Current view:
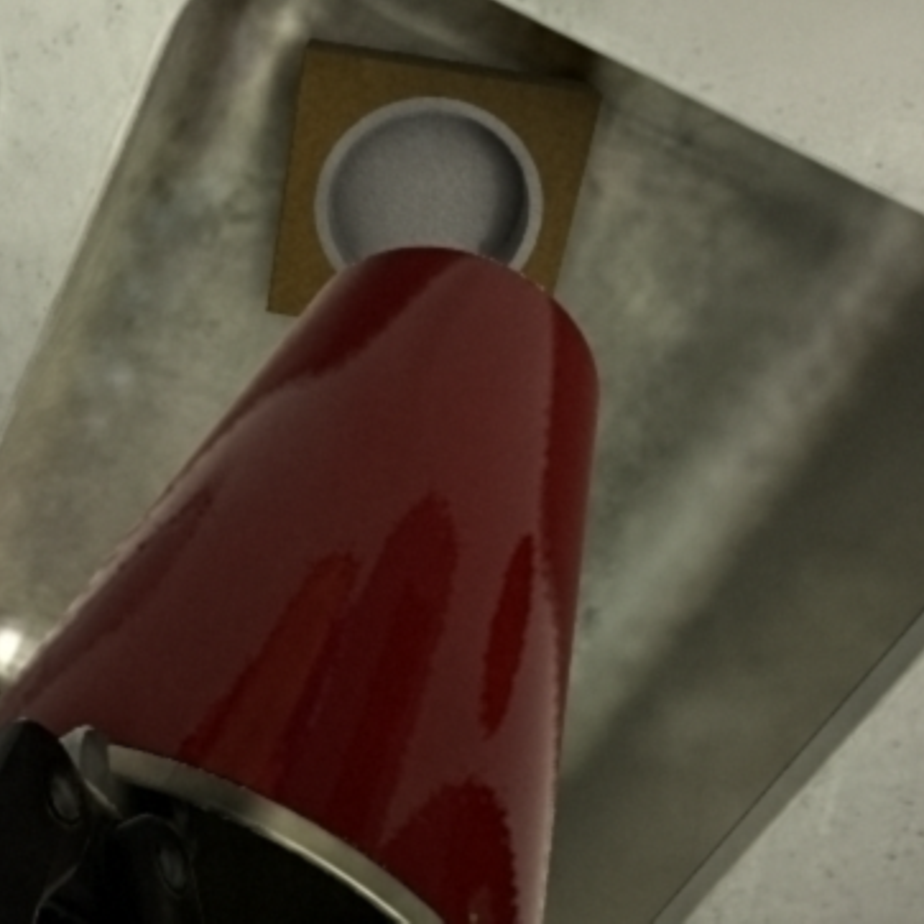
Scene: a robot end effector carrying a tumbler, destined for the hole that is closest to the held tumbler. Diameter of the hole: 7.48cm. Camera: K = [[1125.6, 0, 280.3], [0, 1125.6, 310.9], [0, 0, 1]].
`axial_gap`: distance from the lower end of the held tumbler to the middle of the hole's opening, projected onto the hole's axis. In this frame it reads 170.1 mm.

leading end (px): [444, 375]
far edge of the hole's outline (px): [431, 303]
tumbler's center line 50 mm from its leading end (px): [384, 520]
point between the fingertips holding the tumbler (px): [232, 799]
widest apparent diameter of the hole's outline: 202 px
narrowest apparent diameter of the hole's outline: 192 px
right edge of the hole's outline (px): [529, 204]
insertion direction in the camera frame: [0.11, -0.36, 0.93]
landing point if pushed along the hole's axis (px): [433, 184]

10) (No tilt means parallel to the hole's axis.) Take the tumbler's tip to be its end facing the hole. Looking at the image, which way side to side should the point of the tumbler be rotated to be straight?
Left

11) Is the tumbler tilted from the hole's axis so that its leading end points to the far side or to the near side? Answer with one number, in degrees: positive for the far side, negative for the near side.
-11

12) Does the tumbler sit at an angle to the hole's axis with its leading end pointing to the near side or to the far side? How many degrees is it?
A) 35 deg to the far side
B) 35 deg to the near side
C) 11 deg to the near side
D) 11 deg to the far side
C

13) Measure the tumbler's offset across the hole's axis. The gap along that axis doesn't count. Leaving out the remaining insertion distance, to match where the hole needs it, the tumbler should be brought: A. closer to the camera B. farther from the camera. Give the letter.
B
